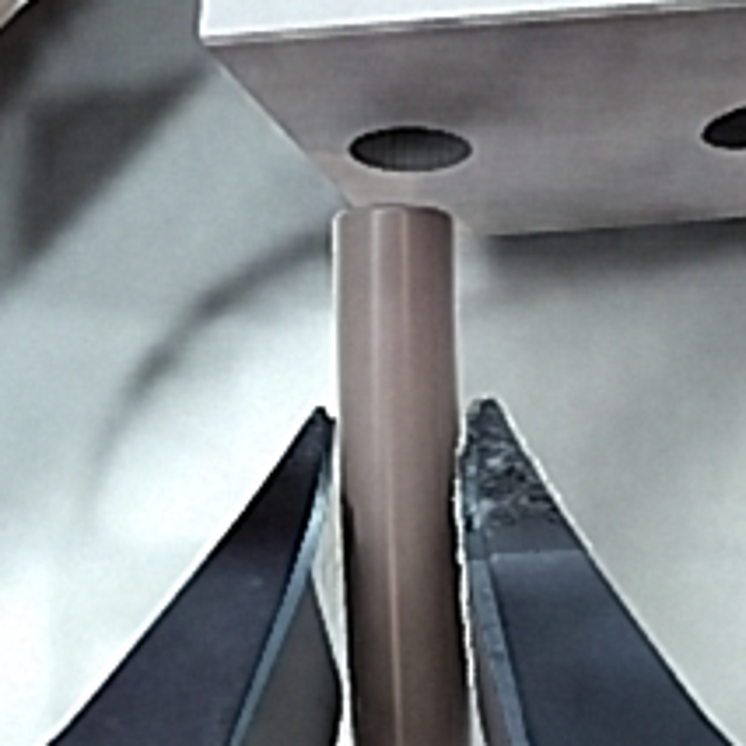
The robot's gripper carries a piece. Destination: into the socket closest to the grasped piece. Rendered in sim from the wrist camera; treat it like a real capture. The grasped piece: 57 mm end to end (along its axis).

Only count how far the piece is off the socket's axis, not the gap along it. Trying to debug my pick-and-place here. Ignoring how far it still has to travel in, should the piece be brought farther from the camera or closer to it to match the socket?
Farther
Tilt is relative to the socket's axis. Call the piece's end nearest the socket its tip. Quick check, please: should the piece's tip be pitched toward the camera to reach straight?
No
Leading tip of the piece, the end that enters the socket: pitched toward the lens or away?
Toward the lens
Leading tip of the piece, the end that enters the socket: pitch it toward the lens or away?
Away
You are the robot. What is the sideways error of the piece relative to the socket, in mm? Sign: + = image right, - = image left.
-1.8 mm
